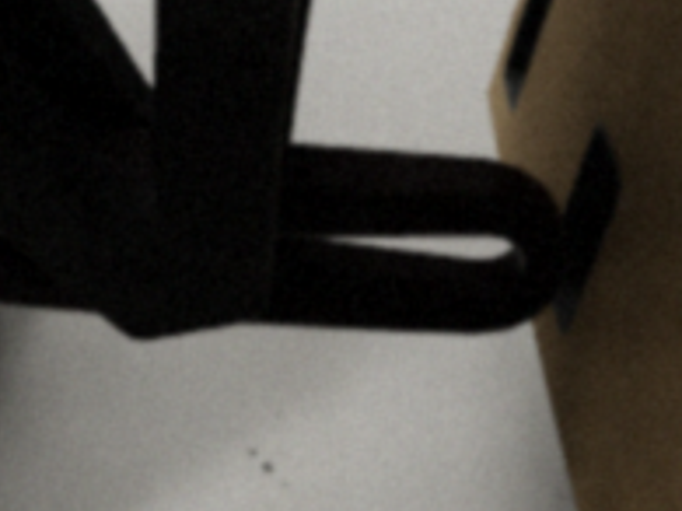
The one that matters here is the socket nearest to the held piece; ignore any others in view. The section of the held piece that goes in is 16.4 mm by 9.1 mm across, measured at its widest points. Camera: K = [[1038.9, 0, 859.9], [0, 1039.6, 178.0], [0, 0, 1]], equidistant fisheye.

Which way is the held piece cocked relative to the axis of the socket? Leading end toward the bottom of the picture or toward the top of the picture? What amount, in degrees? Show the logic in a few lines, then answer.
Leading end at [564, 253]
20 mm back along its center line: [358, 240]
If it were straight, that would be at [361, 225]
The difference has a component of 15.8 px toward the bottom of the picture
At about 10.94 px/mm, that's 15.8 / 10.94 = 1.4 mm
Its rear end leans asin(1.4 / 20) = 4° that way, so its leading end points toward the top of the picture
=> 4° up
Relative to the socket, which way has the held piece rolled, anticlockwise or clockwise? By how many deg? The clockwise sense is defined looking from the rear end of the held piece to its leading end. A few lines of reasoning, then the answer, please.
Across its leading end, its midline runs from [558, 288] to [571, 216]
Matched to the socket, that would run from [558, 287] to [571, 216]
So it's rolled about 1° anticlockwise
=> 1° anticlockwise
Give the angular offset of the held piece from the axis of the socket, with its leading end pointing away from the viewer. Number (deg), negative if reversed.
-8
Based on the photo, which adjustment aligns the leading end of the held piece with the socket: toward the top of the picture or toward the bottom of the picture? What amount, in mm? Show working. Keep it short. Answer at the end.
Leading end at [564, 253], socket at [580, 230]
Gap along the axis ≈ 1.9 mm
Pushed straight in, it lands at [582, 255]
Its miss has a component of 24.7 px toward the bottom of the picture
Scale that way ≈ 10.22 px/mm
Offset = 24.7 / 10.22 = 2.4 mm
=> 2.4 mm up
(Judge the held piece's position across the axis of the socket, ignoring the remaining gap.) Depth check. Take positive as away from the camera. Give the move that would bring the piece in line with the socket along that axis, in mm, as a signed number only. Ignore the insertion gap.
+1.6
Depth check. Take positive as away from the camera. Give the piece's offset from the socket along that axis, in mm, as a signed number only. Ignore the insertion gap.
-1.6
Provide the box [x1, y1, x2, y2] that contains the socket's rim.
[546, 120, 621, 337]
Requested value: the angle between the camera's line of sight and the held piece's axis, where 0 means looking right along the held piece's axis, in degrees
80
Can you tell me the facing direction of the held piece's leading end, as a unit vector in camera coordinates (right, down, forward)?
[0.90, 0.07, 0.43]
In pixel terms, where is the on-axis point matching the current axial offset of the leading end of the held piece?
[562, 227]
